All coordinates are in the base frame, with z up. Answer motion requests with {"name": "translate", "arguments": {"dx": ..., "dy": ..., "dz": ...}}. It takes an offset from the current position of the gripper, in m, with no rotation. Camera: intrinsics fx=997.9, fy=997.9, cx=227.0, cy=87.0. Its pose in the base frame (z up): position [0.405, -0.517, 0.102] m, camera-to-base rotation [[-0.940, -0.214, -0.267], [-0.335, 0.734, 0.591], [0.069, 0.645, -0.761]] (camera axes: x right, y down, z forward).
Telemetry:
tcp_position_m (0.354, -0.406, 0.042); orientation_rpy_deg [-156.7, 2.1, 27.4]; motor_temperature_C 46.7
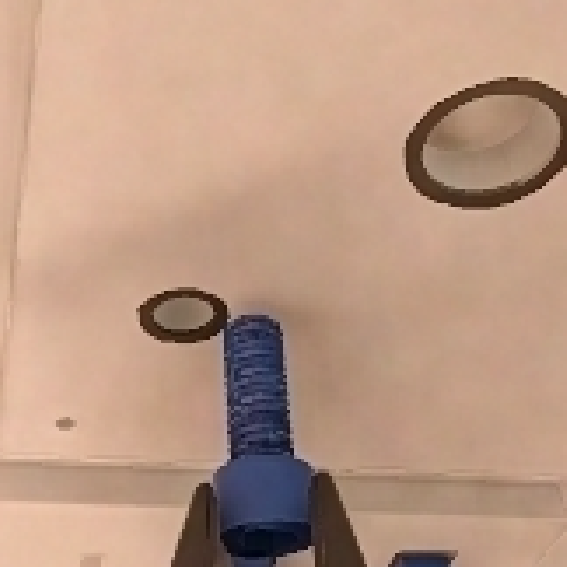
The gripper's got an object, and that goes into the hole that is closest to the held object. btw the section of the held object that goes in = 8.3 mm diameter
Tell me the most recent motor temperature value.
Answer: 46.7 C

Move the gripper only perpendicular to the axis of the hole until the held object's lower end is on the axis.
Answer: {"name": "translate", "arguments": {"dx": 0.009, "dy": 0.003, "dz": 0.000}}
